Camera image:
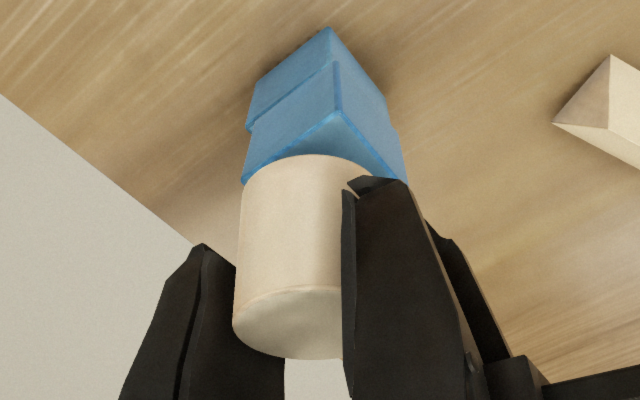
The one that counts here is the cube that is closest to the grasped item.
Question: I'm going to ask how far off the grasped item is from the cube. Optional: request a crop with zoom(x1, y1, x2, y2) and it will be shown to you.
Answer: zoom(140, 40, 490, 390)
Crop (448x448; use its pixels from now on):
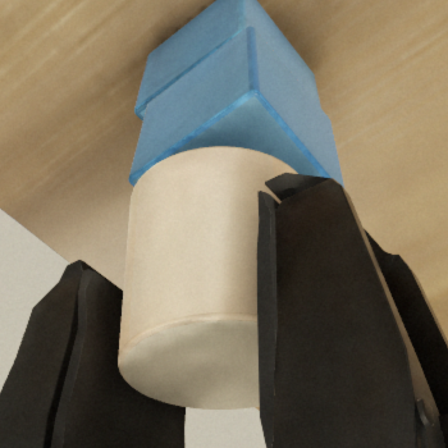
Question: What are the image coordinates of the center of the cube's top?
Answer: [238, 190]
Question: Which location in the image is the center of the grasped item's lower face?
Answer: [220, 205]
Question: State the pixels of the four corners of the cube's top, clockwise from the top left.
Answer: [123, 180], [255, 87], [351, 201], [224, 274]
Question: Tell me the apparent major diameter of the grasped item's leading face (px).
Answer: 179 px
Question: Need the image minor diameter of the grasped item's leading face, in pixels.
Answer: 111 px
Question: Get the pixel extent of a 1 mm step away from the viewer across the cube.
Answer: 4.6
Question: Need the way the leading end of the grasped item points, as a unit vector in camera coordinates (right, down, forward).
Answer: [-0.03, -0.78, 0.63]
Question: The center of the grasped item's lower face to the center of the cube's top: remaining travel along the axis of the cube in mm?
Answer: 7.7 mm
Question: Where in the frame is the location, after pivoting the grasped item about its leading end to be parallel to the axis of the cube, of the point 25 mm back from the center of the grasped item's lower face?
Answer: [215, 317]
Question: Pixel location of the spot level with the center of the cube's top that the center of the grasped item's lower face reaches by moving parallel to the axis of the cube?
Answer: [221, 179]
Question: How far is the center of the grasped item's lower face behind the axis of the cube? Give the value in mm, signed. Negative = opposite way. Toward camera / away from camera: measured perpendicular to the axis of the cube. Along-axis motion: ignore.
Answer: -2.4
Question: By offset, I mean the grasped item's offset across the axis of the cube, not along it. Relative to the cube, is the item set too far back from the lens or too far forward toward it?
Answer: Too far forward toward the lens, 2.4 mm.
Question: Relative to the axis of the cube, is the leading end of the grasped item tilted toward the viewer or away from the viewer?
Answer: toward
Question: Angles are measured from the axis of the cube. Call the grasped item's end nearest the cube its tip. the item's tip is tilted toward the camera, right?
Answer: yes
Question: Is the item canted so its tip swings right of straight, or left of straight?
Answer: Left
